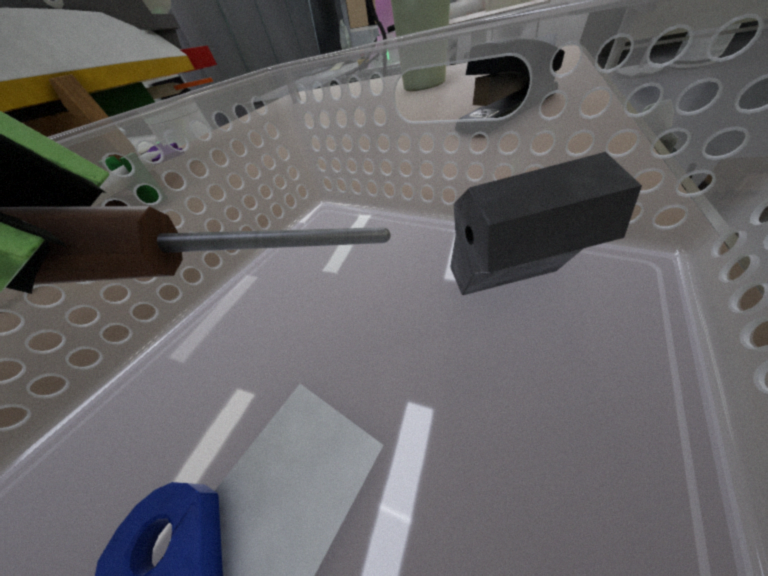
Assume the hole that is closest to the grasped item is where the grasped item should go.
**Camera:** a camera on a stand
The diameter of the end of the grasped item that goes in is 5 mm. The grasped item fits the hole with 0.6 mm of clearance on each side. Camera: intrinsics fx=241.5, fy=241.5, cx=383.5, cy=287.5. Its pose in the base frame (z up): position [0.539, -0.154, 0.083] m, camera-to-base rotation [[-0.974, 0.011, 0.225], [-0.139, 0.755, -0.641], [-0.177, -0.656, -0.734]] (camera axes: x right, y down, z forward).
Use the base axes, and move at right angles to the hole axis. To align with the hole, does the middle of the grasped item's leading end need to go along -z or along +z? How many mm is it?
2.8 mm -z
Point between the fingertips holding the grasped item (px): (67, 242)

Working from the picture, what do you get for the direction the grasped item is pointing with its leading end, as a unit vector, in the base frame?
[-0.89, -0.35, -0.29]

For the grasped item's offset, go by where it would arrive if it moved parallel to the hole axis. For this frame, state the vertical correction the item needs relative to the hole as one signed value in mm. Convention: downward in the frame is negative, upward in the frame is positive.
-6.3 mm
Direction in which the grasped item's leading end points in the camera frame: [0.97, -0.09, 0.23]
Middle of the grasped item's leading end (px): (390, 235)
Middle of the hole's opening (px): (469, 235)
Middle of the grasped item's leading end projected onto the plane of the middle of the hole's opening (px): (461, 216)
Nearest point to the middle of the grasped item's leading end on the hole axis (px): (395, 254)

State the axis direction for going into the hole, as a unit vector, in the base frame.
[-0.95, -0.32, 0.00]

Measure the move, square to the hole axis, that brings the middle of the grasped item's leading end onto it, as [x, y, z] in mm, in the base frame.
[-2.1, 6.3, -2.8]

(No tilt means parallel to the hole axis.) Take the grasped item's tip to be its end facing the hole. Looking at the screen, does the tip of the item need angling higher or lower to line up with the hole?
Higher

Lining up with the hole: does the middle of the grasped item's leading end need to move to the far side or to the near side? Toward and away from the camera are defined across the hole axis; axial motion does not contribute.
Near side

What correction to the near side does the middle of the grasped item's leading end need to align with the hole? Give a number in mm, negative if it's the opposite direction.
3.5
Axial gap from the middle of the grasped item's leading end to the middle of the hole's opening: 23.7 mm

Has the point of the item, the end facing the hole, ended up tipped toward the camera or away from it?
Away from it

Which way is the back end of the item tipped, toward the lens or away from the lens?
Toward the lens
